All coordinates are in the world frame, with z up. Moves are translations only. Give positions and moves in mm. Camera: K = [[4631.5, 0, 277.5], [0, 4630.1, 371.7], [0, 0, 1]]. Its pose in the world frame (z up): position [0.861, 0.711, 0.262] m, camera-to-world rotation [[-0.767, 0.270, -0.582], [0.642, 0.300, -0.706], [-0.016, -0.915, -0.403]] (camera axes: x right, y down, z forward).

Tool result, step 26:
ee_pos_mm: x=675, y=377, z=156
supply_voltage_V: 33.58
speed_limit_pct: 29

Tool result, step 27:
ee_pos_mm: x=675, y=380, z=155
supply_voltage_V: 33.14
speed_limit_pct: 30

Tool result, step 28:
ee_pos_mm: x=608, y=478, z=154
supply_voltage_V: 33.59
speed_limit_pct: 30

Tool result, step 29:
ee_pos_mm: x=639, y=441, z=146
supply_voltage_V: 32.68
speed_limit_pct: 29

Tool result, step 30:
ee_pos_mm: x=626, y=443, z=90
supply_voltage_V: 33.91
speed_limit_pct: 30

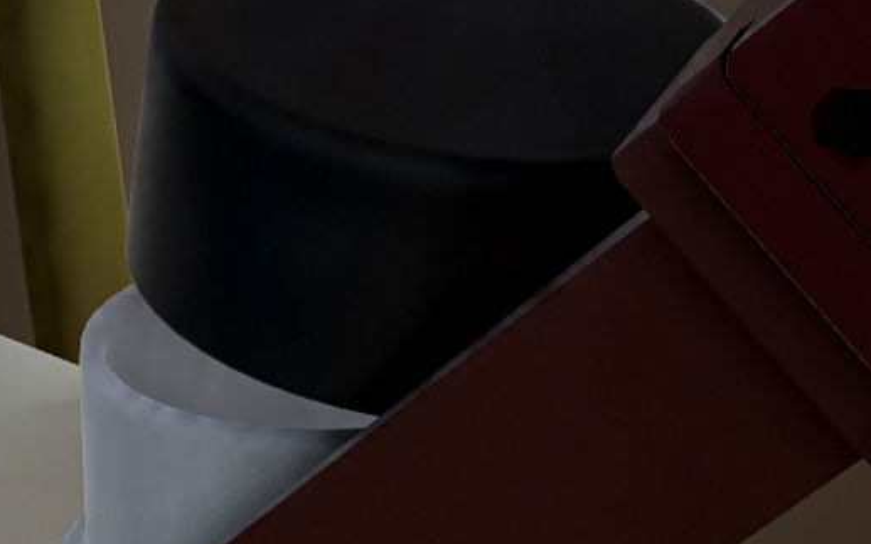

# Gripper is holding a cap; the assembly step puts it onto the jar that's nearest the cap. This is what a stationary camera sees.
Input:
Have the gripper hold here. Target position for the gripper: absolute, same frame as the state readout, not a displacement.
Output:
x=626, y=443, z=90

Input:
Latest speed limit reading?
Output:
30%

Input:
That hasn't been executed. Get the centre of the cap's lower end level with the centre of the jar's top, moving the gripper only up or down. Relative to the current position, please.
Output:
x=0, y=0, z=-7
